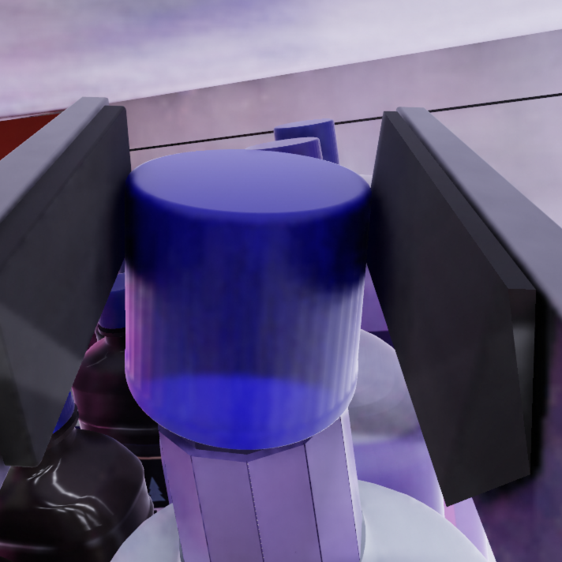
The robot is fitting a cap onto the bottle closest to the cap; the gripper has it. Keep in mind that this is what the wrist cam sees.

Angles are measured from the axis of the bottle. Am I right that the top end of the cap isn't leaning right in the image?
No
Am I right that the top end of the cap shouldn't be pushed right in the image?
Yes
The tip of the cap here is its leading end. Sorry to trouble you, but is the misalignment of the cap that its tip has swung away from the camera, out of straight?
Yes
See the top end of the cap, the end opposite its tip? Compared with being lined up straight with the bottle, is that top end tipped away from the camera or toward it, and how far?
Toward the camera, 6 degrees.
